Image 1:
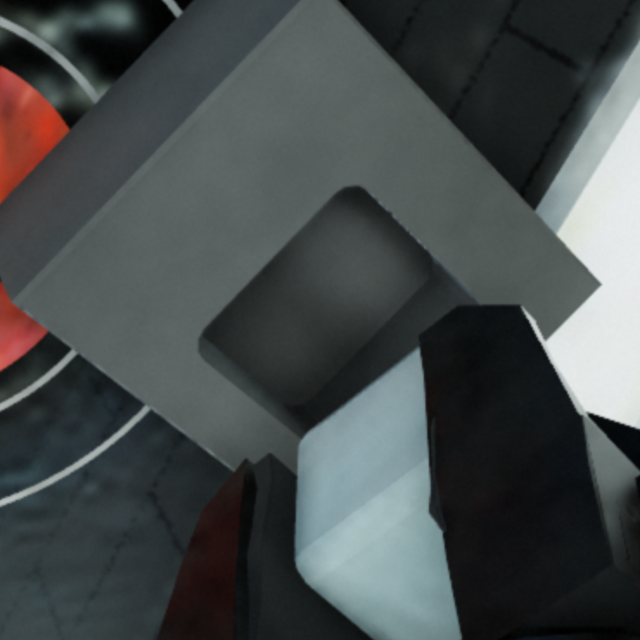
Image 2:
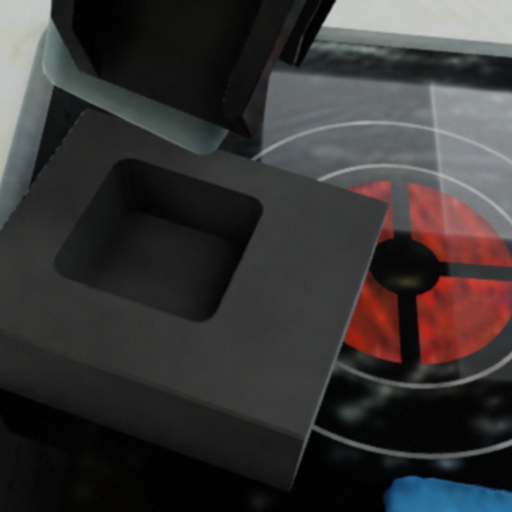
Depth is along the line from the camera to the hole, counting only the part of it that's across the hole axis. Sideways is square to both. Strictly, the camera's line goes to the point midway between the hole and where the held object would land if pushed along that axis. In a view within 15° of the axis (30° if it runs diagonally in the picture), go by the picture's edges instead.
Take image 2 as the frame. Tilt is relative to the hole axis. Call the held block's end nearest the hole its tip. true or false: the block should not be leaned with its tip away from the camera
false
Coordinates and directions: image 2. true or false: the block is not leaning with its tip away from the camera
true
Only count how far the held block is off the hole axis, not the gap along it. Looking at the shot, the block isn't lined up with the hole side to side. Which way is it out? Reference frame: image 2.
Right
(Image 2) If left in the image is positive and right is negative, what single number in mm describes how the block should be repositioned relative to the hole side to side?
+0.6 mm
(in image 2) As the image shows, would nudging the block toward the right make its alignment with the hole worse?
Yes
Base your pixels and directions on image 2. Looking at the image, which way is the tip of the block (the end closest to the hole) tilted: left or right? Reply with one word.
left
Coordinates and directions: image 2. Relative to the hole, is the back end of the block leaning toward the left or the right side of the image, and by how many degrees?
Toward the right side, 18 degrees
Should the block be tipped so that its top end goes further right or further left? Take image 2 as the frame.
left
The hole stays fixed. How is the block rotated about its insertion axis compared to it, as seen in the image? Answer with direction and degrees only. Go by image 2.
counterclockwise 2 degrees
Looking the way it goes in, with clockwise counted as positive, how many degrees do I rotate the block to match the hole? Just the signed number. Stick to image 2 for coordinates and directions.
+2
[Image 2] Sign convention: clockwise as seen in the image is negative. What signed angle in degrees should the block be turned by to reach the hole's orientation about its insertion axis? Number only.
-2
